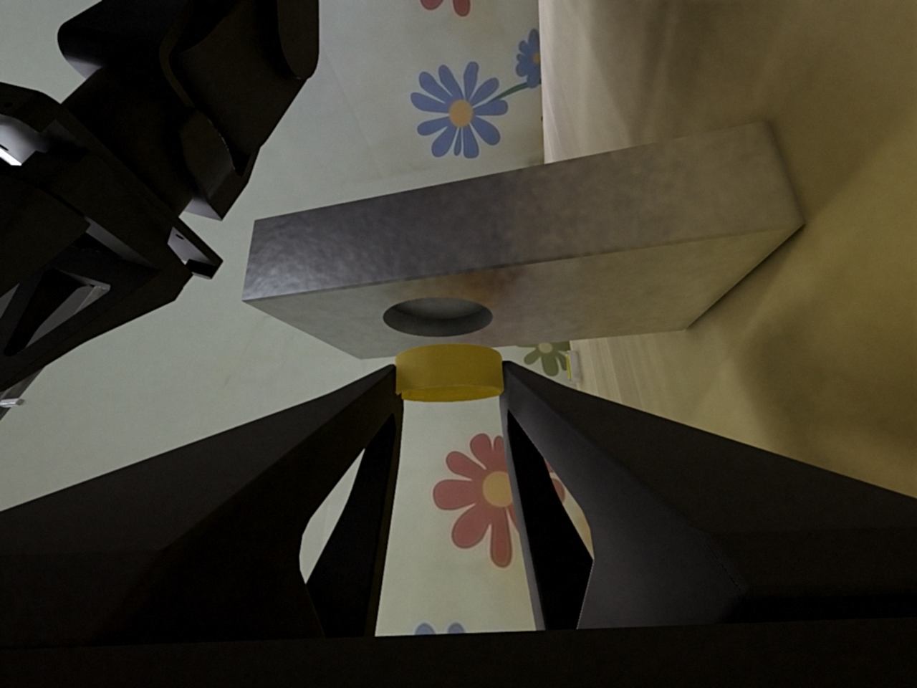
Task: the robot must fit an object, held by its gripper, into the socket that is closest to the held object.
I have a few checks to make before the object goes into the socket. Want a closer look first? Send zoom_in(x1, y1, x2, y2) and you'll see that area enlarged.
zoom_in(330, 270, 530, 470)
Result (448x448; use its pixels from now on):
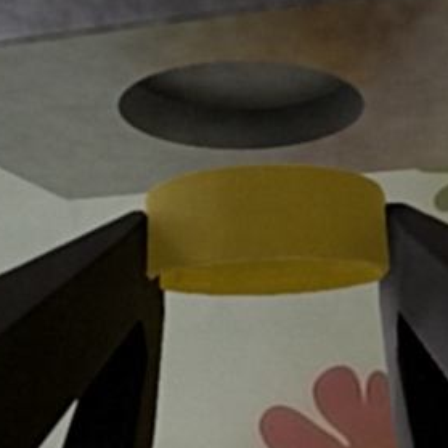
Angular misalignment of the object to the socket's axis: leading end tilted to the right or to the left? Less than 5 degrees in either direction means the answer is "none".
none
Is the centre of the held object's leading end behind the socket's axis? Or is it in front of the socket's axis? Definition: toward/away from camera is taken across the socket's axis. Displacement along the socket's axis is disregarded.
behind
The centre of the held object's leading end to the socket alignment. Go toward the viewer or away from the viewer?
toward
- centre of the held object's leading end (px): (264, 195)
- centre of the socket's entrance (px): (242, 111)
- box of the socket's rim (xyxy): [117, 60, 364, 149]
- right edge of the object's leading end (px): (383, 192)
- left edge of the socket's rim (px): (119, 113)
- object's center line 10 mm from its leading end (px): (267, 277)
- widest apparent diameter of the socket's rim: 246 px
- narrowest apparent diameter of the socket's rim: 89 px
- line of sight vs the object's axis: 75 degrees
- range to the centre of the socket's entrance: 10.0 cm
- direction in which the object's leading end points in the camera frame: [-0.04, -0.96, 0.29]
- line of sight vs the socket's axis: 69 degrees
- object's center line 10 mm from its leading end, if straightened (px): (266, 277)
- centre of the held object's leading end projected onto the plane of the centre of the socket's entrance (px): (263, 116)
